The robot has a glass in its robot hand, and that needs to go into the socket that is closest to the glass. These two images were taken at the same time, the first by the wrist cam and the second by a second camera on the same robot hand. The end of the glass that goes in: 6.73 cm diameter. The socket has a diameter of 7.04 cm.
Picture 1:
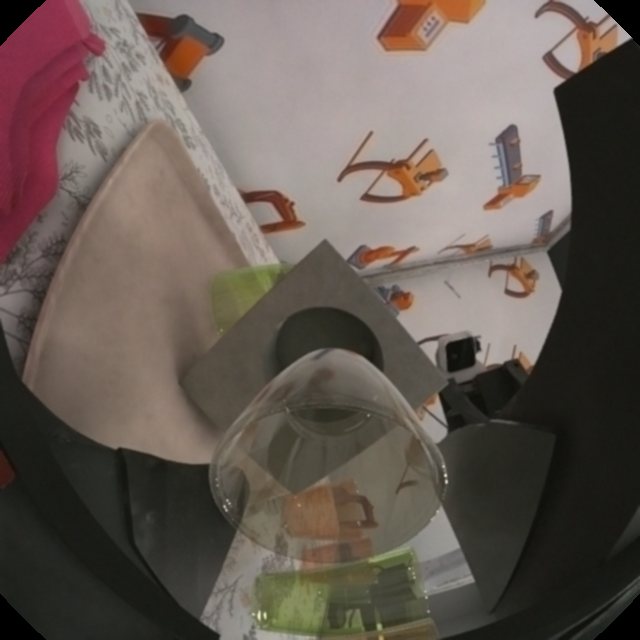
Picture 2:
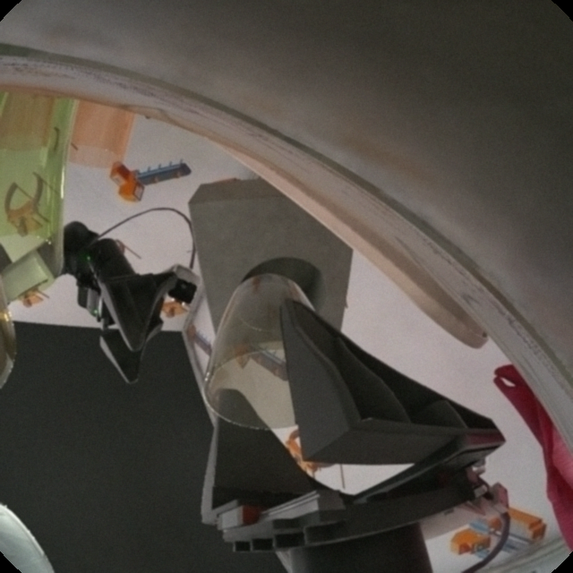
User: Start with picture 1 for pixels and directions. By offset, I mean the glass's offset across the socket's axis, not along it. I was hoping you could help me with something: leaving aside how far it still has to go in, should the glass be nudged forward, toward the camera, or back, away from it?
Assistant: forward
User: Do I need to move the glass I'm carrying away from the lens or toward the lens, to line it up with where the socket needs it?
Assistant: I need to move it toward the lens.
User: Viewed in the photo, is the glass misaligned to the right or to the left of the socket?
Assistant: Right
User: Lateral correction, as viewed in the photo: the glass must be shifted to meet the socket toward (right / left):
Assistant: Left
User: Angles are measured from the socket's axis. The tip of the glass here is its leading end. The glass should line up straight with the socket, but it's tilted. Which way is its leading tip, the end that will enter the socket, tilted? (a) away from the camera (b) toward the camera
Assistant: b
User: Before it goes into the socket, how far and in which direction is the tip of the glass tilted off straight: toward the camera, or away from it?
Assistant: 3° toward the camera
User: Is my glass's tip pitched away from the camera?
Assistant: No.
